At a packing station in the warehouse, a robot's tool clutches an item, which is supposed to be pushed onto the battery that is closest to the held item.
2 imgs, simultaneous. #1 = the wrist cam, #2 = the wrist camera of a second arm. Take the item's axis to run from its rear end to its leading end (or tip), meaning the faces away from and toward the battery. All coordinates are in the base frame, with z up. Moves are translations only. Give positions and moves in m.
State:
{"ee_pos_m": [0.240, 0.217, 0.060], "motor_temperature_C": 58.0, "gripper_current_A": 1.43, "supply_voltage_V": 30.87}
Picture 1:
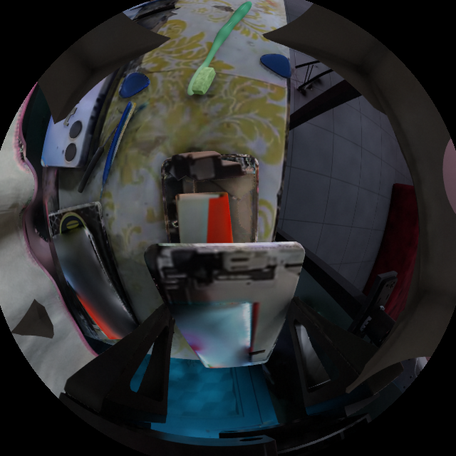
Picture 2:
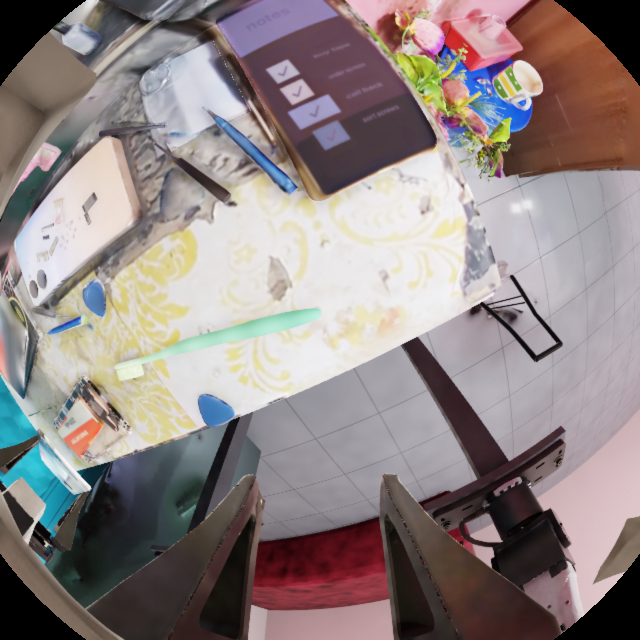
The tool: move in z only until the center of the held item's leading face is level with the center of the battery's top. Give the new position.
[0.240, 0.217, 0.017]
